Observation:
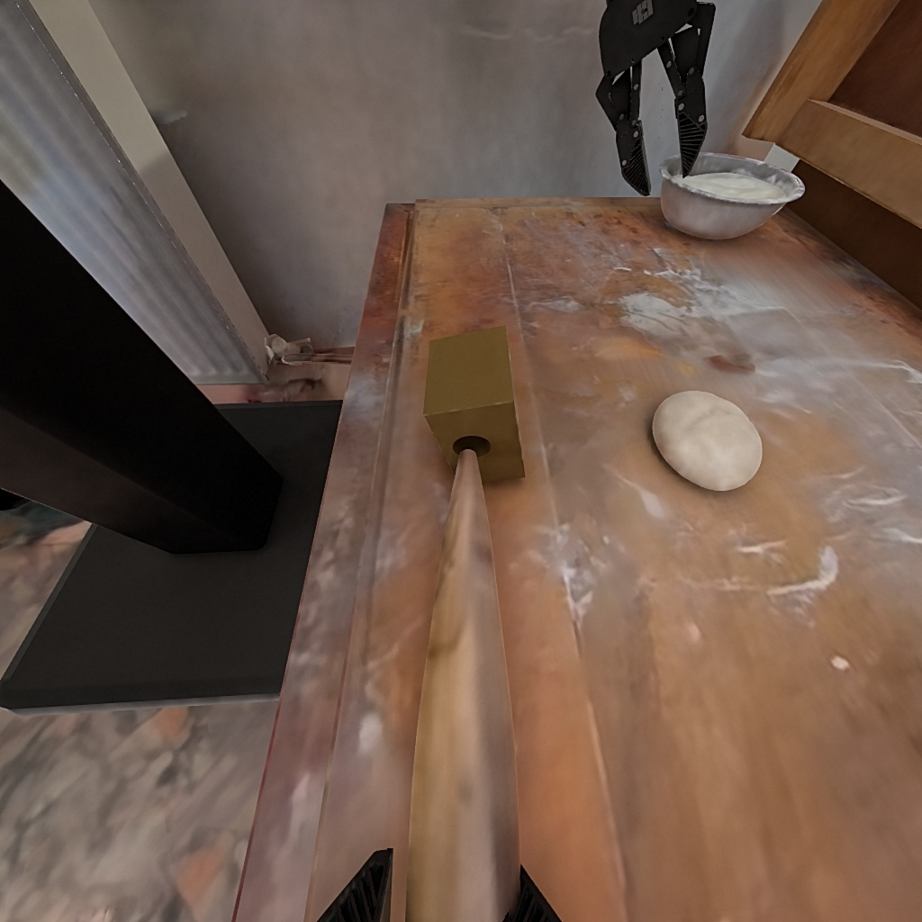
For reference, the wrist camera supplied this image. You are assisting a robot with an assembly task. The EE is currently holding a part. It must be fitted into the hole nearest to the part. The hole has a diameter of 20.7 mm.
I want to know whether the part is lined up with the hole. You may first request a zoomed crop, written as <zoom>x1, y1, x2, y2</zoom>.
<zoom>380, 390, 550, 560</zoom>
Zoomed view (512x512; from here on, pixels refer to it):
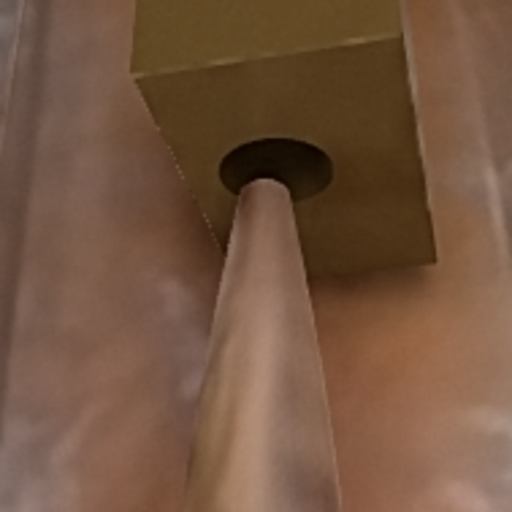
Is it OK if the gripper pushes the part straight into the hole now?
Not yet. Shift the part 2.0 mm right and 2.1 mm to the far side. Then guide it straight in.
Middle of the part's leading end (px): x=264, y=184
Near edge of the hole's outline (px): x=276, y=137
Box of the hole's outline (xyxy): [218, 138, 334, 204]
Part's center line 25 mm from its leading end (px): x=263, y=313
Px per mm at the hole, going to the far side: 3.2
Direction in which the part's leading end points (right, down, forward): [0.02, -0.84, 0.54]
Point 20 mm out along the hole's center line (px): x=277, y=271
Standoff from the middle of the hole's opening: 4.0 mm
